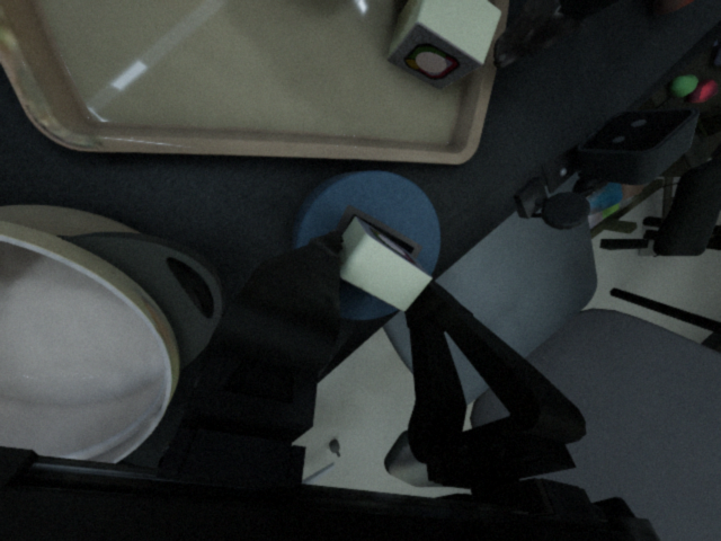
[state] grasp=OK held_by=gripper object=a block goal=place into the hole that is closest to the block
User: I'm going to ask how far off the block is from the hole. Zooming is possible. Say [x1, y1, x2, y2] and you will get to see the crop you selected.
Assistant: [310, 170, 470, 330]
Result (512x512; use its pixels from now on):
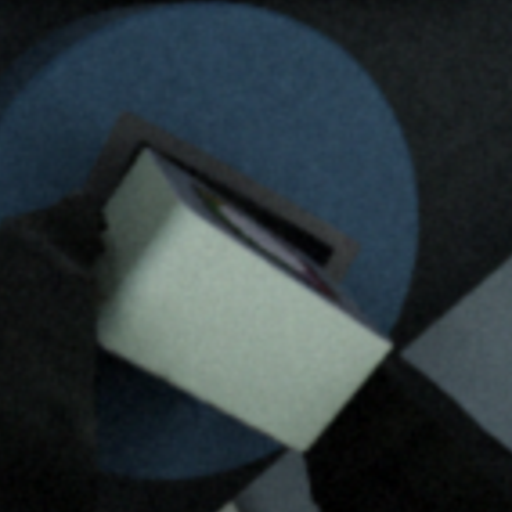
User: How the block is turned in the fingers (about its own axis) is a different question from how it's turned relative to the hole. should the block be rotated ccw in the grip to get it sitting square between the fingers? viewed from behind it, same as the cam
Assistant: yes
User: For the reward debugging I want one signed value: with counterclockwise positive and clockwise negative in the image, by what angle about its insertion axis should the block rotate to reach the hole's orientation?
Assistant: 5°
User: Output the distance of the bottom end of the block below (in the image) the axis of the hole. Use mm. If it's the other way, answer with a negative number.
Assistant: -2.8
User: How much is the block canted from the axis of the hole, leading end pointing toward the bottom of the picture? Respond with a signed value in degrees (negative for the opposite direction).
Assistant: -3
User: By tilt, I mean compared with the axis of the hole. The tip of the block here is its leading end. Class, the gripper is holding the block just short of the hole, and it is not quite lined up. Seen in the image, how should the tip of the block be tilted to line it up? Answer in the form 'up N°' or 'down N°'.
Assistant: down 3°
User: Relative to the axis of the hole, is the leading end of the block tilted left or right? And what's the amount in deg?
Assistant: Right, 9°
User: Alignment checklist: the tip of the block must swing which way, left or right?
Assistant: left
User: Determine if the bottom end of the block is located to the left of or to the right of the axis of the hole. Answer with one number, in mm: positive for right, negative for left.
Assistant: -3.3
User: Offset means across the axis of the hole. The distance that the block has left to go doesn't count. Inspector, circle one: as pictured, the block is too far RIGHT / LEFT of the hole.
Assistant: Left
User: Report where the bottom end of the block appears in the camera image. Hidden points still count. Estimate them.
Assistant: (197, 256)
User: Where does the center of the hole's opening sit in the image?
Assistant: (207, 264)
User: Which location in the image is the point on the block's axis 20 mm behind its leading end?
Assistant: (223, 300)
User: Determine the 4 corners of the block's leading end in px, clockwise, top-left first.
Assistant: (145, 145), (314, 259), (242, 353), (73, 252)
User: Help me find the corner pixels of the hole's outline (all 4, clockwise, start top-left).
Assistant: (140, 137), (337, 245), (264, 373), (64, 285)
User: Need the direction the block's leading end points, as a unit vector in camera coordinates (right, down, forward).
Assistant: [-0.15, -0.40, 0.90]
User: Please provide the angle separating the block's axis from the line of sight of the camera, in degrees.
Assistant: 22°
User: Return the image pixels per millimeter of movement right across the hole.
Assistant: 5.4
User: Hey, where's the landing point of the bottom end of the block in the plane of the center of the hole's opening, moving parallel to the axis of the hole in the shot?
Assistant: (189, 250)
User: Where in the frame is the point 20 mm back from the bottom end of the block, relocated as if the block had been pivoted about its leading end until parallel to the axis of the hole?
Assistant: (243, 291)
